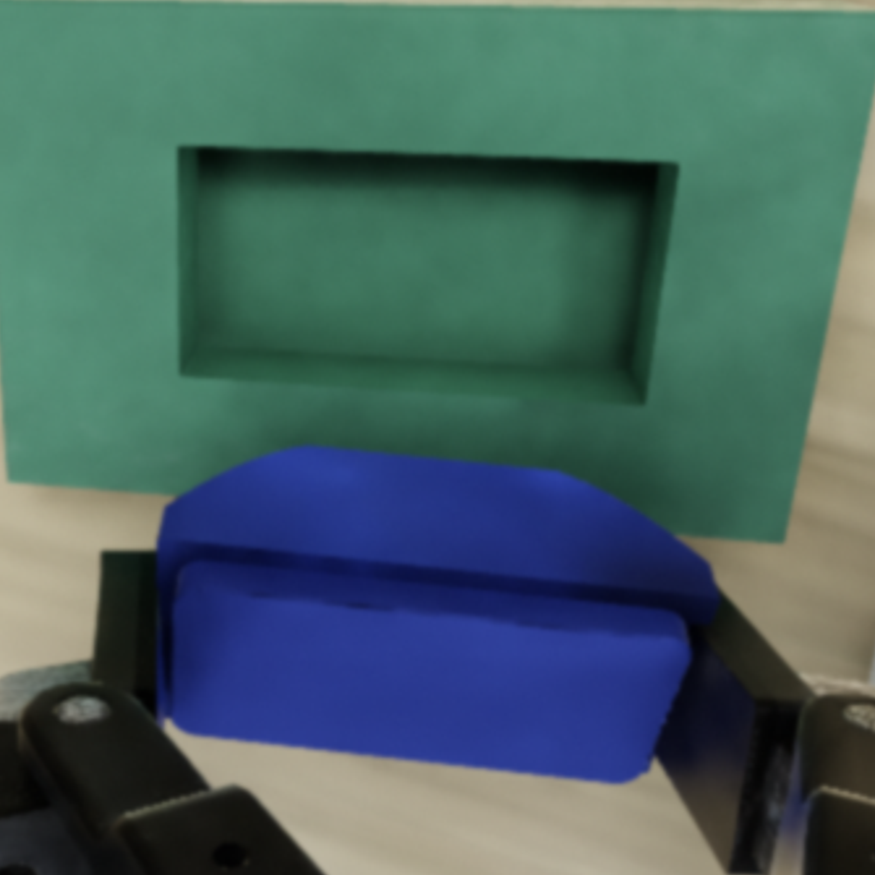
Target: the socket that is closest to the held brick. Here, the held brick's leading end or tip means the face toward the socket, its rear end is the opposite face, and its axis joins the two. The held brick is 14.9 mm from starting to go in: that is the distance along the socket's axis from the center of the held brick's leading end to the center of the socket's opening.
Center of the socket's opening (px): x=412, y=276
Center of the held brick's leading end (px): x=413, y=550
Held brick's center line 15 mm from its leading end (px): x=415, y=633
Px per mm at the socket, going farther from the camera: 7.2
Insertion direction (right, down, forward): [0.17, -0.38, 0.91]
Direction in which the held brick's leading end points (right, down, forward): [0.10, -0.62, 0.78]
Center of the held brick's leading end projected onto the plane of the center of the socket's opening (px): x=416, y=502

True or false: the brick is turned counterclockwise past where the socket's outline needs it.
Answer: False

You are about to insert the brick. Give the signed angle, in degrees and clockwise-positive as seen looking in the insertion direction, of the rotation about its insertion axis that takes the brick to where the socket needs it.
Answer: -4.6°

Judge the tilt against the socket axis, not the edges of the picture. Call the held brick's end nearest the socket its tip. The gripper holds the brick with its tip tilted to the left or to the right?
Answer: The tip is tilted to the left.

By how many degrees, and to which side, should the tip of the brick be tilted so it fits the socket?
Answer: 3.8° to the right

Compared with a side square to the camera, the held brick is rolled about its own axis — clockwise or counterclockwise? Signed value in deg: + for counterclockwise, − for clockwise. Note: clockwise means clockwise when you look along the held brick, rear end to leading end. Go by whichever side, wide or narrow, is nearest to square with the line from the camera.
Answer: -9.2

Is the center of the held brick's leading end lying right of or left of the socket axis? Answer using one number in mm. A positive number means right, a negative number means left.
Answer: 3.0

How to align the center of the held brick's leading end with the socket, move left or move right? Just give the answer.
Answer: Left

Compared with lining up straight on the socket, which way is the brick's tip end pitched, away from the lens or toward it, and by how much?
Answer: Toward the lens, 15.7°

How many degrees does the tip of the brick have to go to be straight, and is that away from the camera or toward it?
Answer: 15.7°, away from the camera

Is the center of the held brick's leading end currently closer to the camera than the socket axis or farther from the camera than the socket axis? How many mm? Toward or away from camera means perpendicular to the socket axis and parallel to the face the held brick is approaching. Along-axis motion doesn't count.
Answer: 33.5 mm farther

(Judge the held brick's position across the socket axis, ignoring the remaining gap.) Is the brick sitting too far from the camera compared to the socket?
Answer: Yes
